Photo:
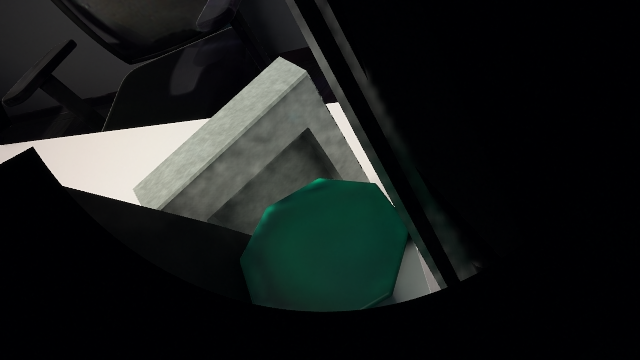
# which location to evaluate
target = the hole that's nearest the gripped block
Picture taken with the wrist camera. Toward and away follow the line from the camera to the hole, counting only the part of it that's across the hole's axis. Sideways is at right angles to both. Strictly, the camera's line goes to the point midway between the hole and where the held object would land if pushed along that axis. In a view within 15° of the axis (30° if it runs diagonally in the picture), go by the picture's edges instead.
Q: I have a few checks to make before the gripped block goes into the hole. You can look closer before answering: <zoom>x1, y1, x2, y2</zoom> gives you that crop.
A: <zoom>150, 30, 480, 360</zoom>
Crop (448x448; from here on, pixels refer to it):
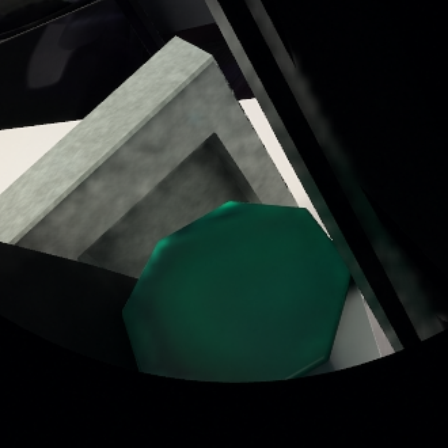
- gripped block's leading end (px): [229, 273]
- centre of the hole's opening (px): [192, 242]
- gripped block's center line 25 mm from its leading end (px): [278, 370]
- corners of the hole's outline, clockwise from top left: [76, 259], [213, 129], [279, 228], [175, 332]
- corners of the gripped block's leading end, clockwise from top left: [150, 244], [235, 194], [290, 295], [224, 333]
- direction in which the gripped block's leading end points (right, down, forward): [-0.37, -0.62, 0.69]
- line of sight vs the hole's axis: 48.1 deg
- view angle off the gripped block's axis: 52.7 deg
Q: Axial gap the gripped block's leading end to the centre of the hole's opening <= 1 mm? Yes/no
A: no
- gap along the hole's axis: 14 mm
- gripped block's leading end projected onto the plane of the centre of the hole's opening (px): [194, 238]
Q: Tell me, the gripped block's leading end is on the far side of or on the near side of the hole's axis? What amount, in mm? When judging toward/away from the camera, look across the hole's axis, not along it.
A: 0 mm
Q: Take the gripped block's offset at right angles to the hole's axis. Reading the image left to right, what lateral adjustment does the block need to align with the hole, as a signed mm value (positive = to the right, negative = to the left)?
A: -1 mm
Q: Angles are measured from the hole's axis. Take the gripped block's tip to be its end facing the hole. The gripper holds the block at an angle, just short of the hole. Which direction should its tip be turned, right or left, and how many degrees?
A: Left, 14.2 degrees
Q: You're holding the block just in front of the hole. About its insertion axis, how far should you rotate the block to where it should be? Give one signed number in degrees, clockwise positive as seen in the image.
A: -5.2°
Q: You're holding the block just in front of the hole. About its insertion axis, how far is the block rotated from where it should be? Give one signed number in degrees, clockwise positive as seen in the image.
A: +5.2°
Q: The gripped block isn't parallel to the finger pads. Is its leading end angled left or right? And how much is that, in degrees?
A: left, 9.3 deg
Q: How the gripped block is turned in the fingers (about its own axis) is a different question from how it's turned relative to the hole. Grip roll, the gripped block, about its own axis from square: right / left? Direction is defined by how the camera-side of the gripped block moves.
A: right
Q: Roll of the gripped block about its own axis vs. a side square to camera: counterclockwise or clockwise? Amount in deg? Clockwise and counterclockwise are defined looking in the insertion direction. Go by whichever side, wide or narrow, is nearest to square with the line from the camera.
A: counterclockwise, 4.2 deg
